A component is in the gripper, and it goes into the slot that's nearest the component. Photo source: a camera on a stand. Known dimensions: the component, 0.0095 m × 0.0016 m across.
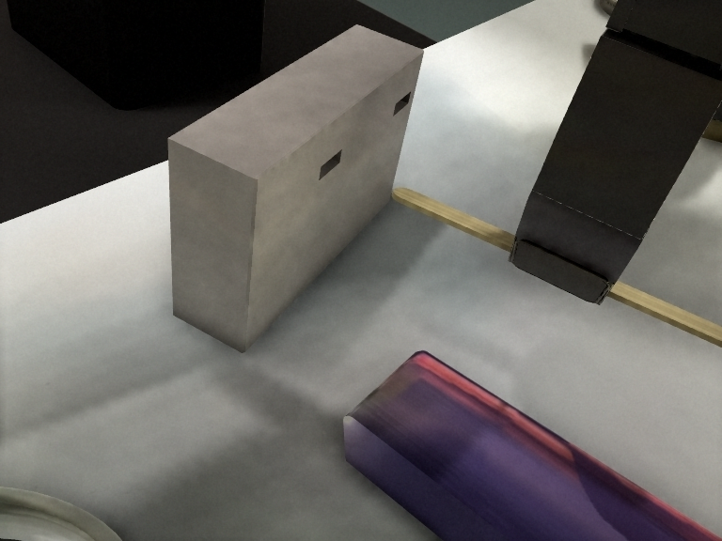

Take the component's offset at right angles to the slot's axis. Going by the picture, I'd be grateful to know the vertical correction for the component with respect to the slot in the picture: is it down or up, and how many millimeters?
Down, 0.6 mm
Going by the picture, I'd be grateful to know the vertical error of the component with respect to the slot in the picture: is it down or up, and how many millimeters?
Up, 0.6 mm
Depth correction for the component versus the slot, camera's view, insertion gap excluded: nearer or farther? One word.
nearer
